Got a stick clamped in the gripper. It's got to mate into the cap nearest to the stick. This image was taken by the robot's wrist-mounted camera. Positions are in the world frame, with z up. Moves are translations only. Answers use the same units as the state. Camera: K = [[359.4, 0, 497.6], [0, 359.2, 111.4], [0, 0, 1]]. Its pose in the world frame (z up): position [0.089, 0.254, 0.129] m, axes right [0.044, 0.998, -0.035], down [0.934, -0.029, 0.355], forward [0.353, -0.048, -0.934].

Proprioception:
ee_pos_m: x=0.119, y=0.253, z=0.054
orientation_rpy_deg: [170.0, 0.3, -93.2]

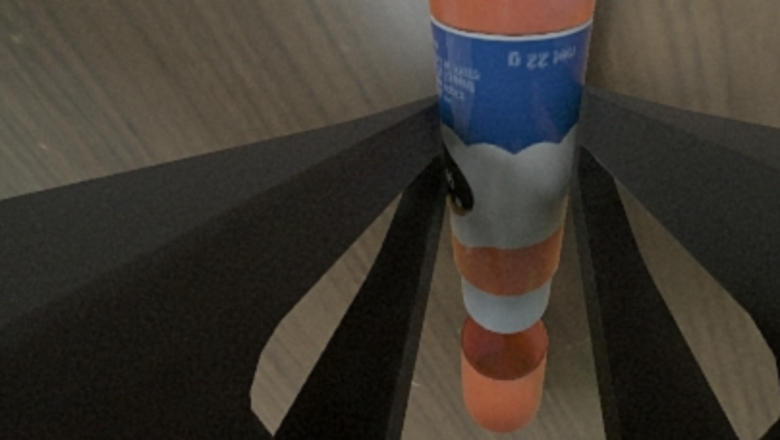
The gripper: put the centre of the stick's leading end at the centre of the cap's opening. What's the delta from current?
x=0.023, y=-0.001, z=-0.003

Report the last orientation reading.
[170.0, 0.3, -93.2]
